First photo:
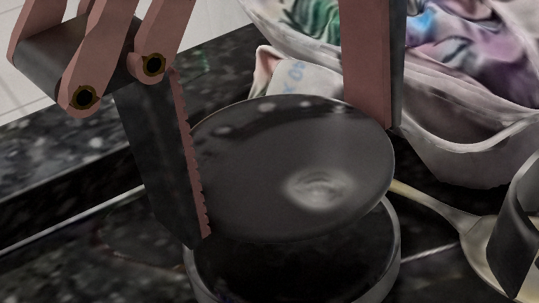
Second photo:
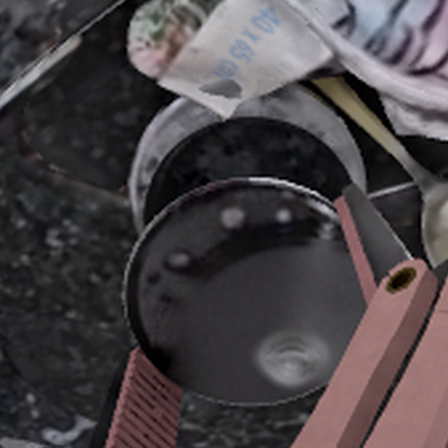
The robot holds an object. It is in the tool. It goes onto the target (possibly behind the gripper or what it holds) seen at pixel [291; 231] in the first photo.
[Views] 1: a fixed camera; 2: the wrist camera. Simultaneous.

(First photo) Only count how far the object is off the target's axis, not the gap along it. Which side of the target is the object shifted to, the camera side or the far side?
The camera side, 6 mm.
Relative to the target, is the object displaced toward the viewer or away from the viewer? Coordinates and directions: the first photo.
Toward the viewer
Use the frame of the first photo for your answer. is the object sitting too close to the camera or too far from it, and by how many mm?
too close to the camera, 6 mm
